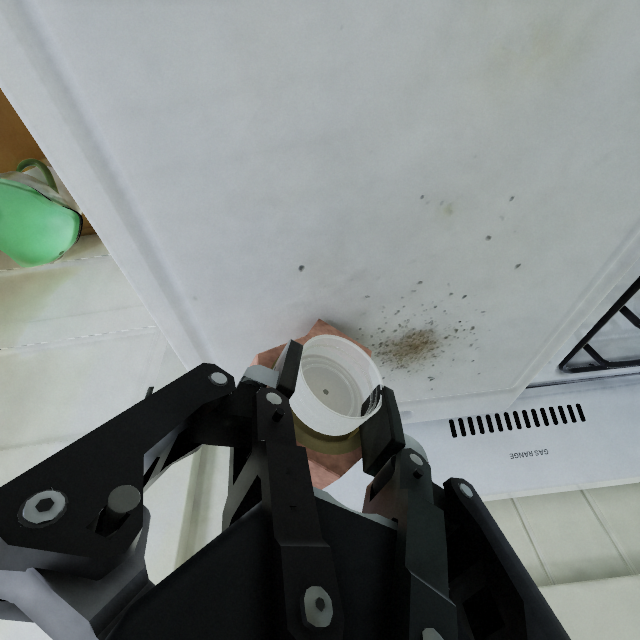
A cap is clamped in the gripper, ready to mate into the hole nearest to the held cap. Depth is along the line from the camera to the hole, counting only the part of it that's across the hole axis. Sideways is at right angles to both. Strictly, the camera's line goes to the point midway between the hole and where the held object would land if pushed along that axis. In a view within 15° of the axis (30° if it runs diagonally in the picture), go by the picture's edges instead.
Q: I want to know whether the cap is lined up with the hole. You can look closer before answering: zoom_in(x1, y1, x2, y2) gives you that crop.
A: zoom_in(220, 330, 420, 530)
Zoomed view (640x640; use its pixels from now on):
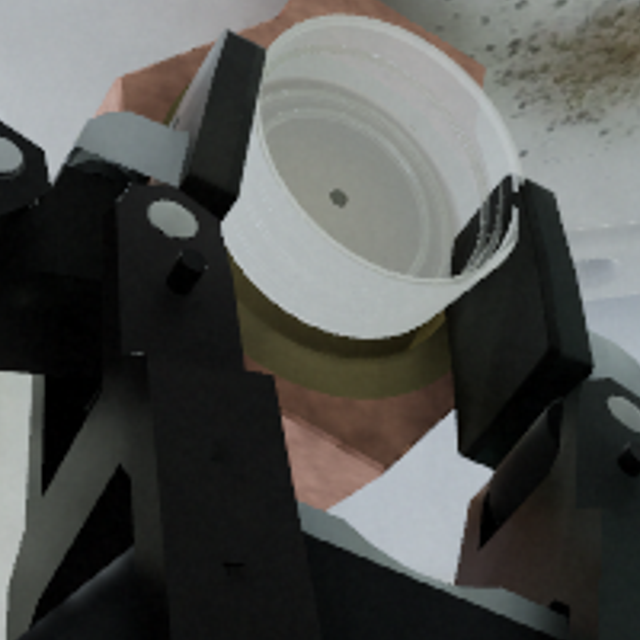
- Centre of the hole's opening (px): (332,205)
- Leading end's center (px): (336,200)
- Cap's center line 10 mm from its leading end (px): (367,167)
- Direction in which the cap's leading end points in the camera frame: [-0.45, 0.63, 0.63]
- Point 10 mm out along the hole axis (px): (362,173)
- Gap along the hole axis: 4 mm
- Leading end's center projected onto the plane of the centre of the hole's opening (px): (324,213)
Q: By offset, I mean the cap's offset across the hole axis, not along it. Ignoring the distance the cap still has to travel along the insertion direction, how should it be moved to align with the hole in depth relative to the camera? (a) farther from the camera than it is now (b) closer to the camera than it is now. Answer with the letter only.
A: a
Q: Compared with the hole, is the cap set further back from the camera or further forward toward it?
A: Further forward
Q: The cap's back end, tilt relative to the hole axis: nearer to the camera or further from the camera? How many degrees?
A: 0°
